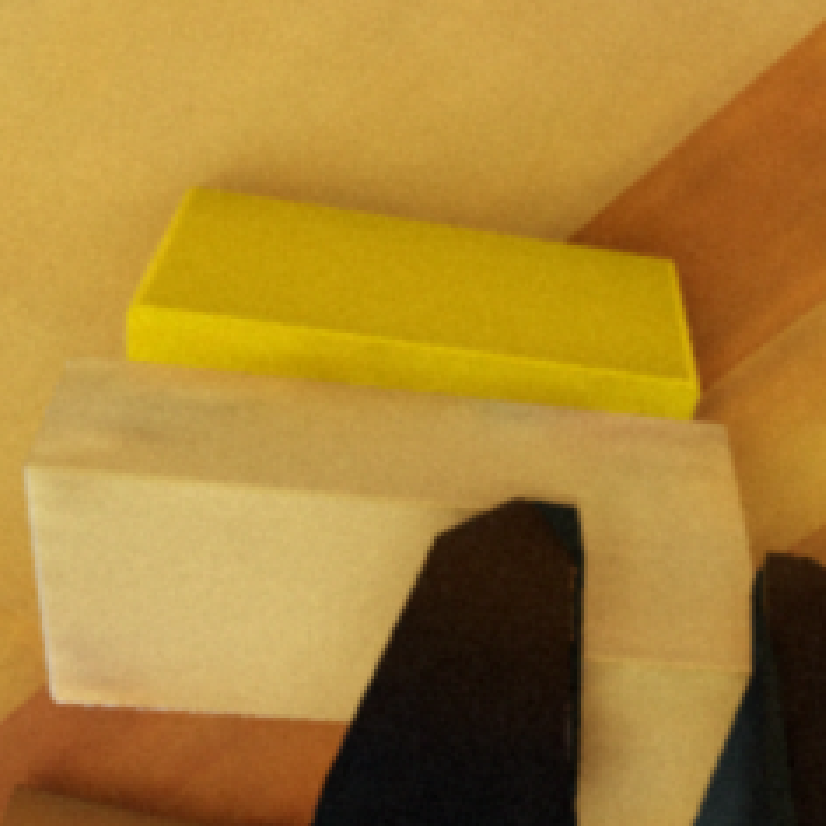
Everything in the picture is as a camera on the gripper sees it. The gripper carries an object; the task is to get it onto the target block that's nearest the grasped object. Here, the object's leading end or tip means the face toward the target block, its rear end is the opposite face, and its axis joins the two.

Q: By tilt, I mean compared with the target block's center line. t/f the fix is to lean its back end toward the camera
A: true
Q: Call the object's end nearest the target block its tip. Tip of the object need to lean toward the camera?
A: No
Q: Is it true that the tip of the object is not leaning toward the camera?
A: No
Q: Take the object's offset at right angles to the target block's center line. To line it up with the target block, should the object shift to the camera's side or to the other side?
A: the other side
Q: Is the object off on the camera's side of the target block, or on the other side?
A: the camera's side
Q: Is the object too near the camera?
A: Yes
